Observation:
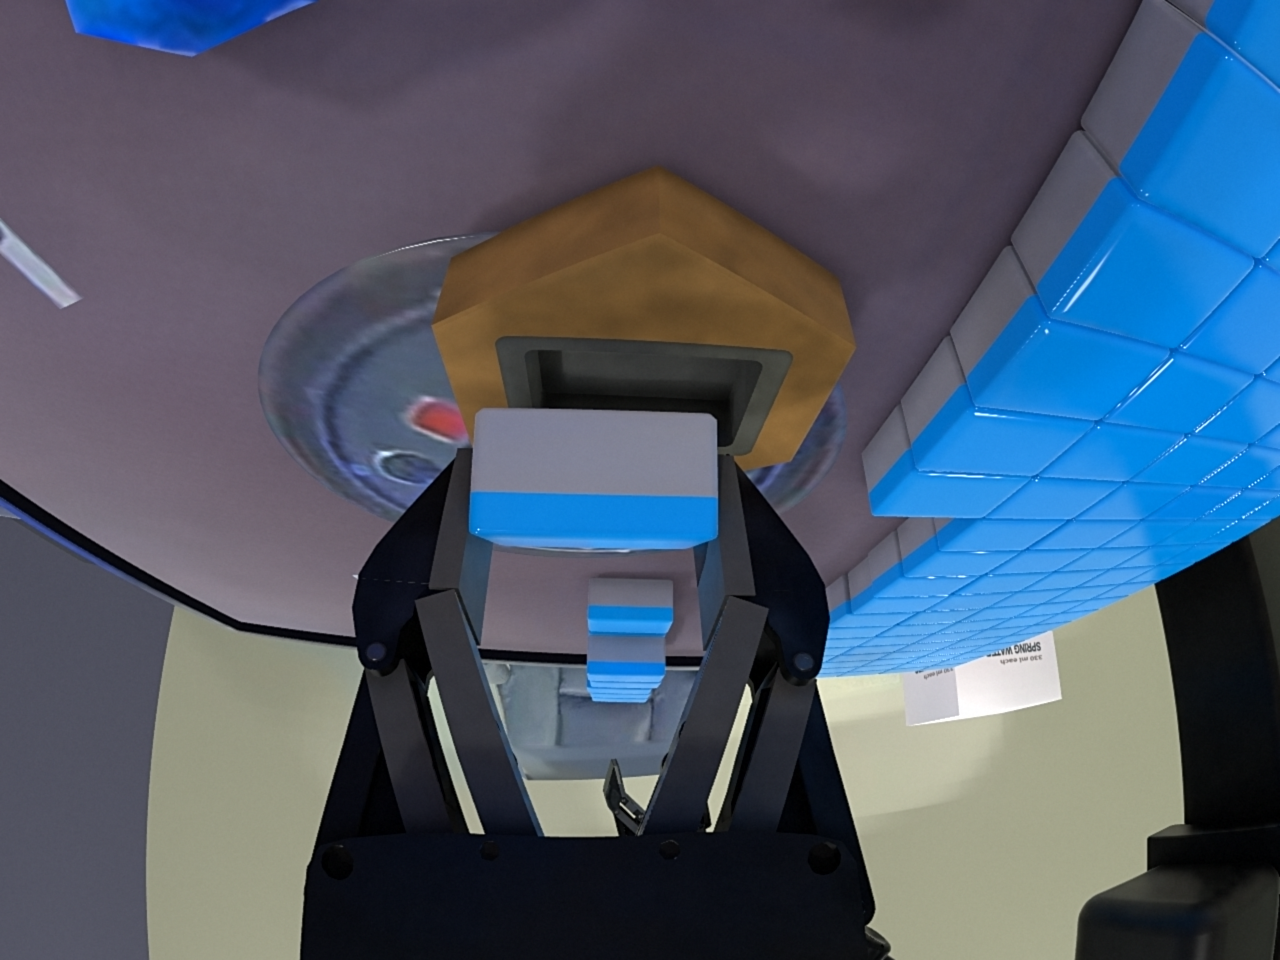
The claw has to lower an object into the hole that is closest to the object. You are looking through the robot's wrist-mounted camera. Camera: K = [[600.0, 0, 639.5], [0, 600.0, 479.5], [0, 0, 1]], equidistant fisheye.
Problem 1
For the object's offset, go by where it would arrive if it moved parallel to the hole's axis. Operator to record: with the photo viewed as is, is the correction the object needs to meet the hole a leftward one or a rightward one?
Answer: Rightward
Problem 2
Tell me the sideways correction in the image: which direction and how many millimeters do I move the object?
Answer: Right, 10 mm
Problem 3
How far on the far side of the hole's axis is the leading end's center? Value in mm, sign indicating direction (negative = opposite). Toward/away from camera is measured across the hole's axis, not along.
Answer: -6
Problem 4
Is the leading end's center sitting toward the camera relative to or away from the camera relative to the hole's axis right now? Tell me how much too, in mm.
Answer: 6 mm toward
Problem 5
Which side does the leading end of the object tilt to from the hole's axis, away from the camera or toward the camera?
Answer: Toward
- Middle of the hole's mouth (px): (639, 403)
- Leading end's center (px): (596, 430)
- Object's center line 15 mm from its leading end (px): (594, 493)
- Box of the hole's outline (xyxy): [523, 349, 765, 447]
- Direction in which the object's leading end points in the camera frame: [0.01, -0.99, 0.17]
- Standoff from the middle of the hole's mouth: 12 mm
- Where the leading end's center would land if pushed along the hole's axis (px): (598, 389)
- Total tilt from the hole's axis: 17 deg
